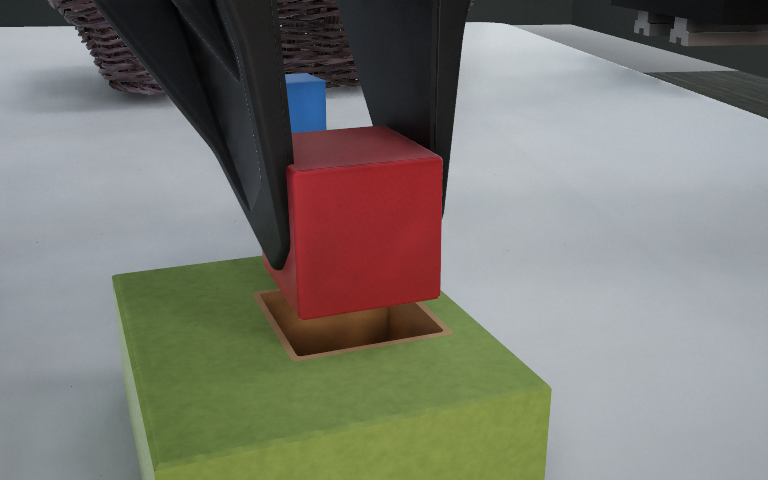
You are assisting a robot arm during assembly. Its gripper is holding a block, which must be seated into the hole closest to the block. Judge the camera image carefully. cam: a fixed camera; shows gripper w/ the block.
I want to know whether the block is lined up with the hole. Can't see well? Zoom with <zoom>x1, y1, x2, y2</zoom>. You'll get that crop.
<zoom>210, 90, 540, 420</zoom>
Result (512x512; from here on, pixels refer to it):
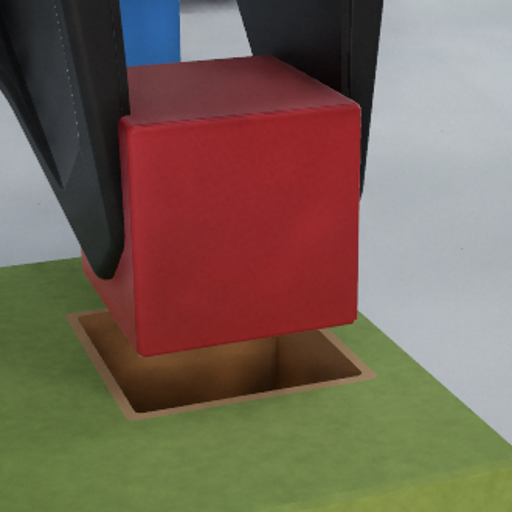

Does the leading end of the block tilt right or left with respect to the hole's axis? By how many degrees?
0 deg

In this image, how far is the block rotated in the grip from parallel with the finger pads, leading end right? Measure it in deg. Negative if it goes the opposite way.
-1

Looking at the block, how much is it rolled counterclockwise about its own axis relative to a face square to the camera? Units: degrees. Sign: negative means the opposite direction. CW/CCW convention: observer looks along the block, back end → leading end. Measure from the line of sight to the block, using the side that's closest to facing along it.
18
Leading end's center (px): (213, 297)
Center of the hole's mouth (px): (213, 344)
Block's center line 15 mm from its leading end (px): (211, 189)
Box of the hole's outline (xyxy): [75, 287, 364, 414]
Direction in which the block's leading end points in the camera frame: [0.00, 0.94, 0.34]
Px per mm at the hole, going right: 7.5
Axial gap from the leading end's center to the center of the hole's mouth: 6.4 mm
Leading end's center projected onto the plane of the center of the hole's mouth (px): (214, 342)
